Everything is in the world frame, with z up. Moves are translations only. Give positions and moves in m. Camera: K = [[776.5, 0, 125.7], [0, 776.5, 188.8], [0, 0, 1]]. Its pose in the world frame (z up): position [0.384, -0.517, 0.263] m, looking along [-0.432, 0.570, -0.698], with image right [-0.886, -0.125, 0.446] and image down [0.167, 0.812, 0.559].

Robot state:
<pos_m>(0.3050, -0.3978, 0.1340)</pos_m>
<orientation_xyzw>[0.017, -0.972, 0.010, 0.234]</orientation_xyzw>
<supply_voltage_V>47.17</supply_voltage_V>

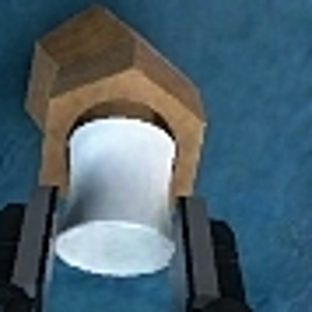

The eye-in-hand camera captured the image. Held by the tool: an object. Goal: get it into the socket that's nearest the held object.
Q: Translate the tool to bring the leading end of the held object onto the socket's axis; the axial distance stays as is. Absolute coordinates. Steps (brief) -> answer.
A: Now at (0.3050, -0.3978, 0.1340)
Move by (0.0003, 0.0051, 0.0009)
x: 0.3050 + 0.0003 = 0.3053
y: -0.3978 + 0.0051 = -0.3927
z: 0.1340 + 0.0009 = 0.1349
Answer: (0.3053, -0.3927, 0.1349)
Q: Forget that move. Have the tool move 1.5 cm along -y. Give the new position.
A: (0.3050, -0.4128, 0.1340)
